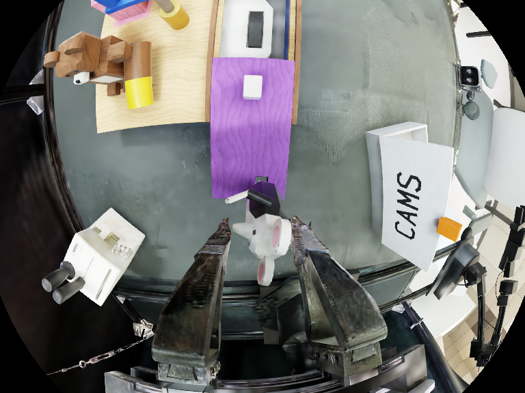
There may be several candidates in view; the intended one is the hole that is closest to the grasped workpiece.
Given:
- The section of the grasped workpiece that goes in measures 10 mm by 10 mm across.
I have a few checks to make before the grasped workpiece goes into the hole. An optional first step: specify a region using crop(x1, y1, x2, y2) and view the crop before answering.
crop(210, 130, 310, 230)
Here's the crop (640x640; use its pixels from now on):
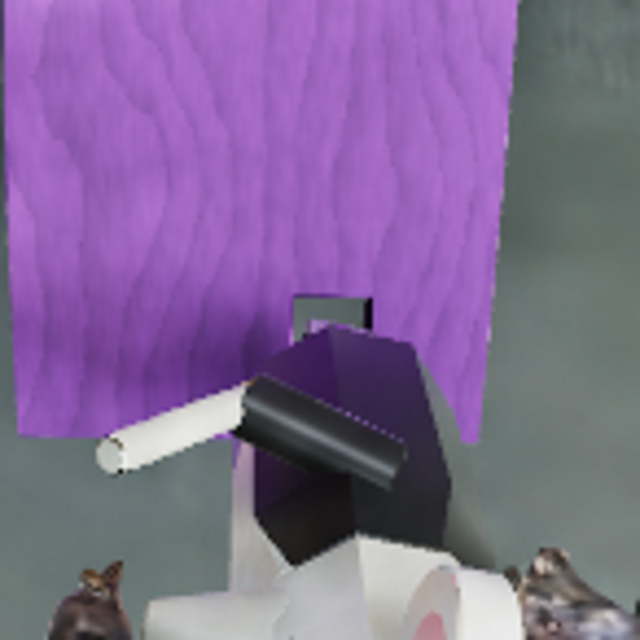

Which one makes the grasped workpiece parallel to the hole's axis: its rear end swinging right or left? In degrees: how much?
right, 1.0 degrees

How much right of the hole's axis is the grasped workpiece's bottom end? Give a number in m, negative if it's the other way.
0.0000

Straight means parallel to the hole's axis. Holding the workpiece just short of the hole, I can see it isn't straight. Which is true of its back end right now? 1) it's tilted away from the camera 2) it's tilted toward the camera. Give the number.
1

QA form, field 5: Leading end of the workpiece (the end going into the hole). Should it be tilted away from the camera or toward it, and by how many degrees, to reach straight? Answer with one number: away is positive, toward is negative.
3.7°

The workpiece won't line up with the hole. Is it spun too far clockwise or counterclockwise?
It's spun 12.2° too far clockwise.

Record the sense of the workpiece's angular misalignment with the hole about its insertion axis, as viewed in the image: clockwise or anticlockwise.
clockwise
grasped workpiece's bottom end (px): [332, 346]
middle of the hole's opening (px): [330, 334]
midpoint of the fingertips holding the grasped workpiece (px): [316, 569]
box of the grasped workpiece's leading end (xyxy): [298, 314, 367, 376]
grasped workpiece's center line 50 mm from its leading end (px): [358, 536]
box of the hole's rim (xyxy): [290, 296, 371, 370]
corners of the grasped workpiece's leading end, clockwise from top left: [312, 314], [367, 327], [351, 376], [298, 364]
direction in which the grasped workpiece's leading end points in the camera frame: [-0.06, -0.47, 0.88]
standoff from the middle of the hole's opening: 0.0092 m
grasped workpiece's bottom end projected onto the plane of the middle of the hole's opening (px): [328, 324]
